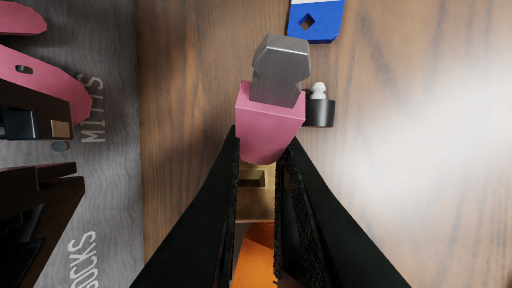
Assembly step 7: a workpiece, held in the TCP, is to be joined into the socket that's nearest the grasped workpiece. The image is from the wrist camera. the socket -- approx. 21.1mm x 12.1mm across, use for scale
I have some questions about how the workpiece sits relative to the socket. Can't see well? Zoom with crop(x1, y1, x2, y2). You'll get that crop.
crop(140, 10, 360, 230)
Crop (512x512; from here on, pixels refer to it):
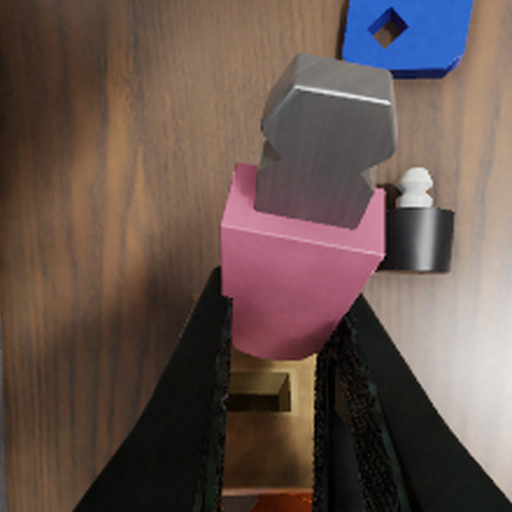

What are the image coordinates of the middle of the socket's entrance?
(255, 391)

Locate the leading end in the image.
(271, 336)

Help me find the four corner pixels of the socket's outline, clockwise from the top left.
(220, 371), (289, 372), (291, 411), (219, 411)

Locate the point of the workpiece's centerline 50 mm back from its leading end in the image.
(320, 160)

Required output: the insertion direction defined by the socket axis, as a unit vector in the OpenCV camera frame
[-0.12, 0.48, 0.87]

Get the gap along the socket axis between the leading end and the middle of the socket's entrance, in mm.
31 mm

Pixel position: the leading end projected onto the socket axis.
(268, 351)

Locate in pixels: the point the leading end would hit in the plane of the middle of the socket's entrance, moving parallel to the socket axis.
(258, 379)

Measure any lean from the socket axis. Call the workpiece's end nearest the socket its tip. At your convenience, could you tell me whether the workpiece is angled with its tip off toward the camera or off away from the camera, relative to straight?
Away

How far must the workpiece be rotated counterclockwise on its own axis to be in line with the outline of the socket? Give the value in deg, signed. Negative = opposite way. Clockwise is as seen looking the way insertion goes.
10

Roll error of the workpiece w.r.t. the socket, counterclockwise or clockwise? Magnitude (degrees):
clockwise, 10°

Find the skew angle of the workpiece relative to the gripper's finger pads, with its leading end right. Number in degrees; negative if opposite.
0

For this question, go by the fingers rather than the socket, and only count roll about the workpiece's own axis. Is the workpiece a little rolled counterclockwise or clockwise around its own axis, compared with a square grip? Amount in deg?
clockwise, 8°

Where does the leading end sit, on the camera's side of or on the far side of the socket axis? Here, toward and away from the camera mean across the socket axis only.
far side

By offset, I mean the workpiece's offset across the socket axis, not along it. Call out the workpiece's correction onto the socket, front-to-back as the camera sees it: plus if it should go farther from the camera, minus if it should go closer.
-4 mm
